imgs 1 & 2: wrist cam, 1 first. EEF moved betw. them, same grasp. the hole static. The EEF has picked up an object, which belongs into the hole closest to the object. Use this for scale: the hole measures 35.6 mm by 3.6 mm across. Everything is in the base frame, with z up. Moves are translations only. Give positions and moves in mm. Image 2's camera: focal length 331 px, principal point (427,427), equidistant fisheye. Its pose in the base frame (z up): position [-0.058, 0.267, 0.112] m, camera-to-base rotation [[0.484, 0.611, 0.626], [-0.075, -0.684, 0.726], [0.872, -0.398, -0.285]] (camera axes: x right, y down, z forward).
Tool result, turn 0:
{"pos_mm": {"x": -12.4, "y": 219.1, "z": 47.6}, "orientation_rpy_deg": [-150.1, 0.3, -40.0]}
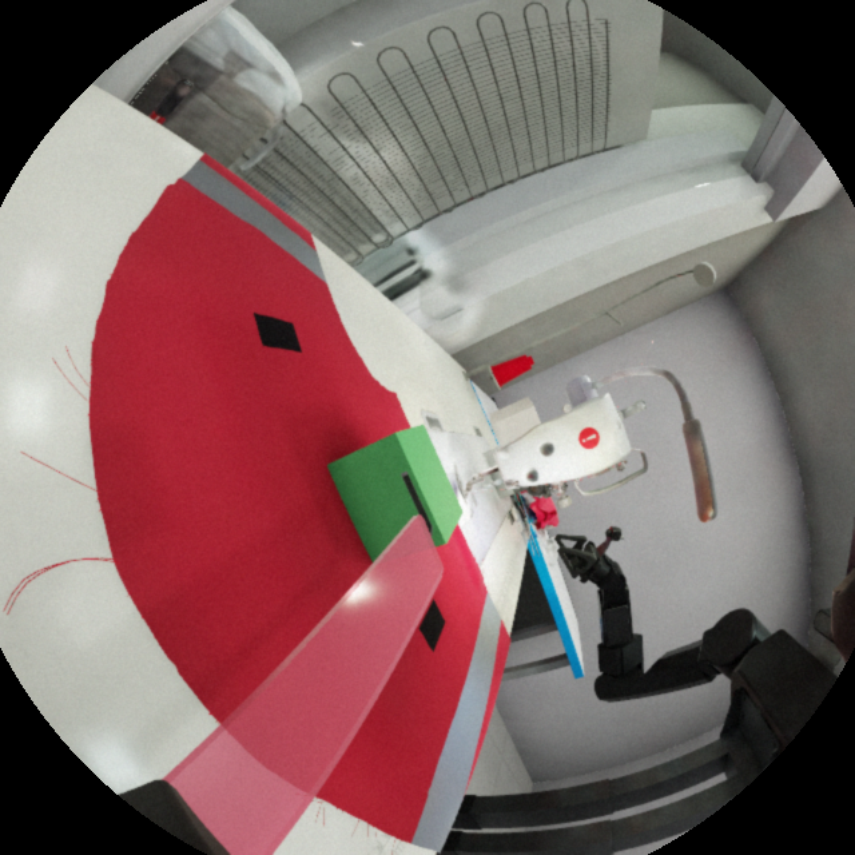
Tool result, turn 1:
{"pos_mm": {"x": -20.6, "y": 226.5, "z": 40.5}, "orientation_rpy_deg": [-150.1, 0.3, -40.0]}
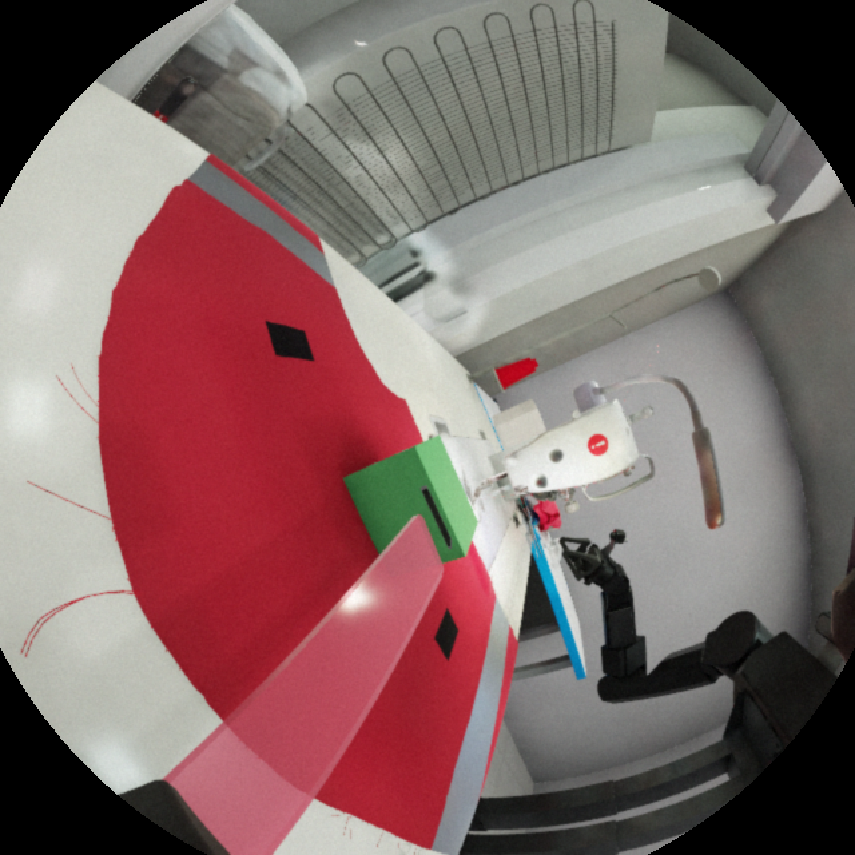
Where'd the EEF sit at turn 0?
{"x": -12.4, "y": 219.1, "z": 47.6}
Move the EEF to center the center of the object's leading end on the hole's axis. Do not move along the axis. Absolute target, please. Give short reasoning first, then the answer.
Now at {"x": -20.6, "y": 226.5, "z": 40.5}
Move by {"x": -2.8, "y": 2.6, "z": -2.8}
x: -20.6 - 2.8 = -23.4
y: 226.5 + 2.6 = 229.1
z: 40.5 - 2.8 = 37.7
So: {"x": -23.4, "y": 229.1, "z": 37.7}
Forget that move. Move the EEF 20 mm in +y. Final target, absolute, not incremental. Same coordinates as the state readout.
{"x": -20.6, "y": 246.5, "z": 40.5}
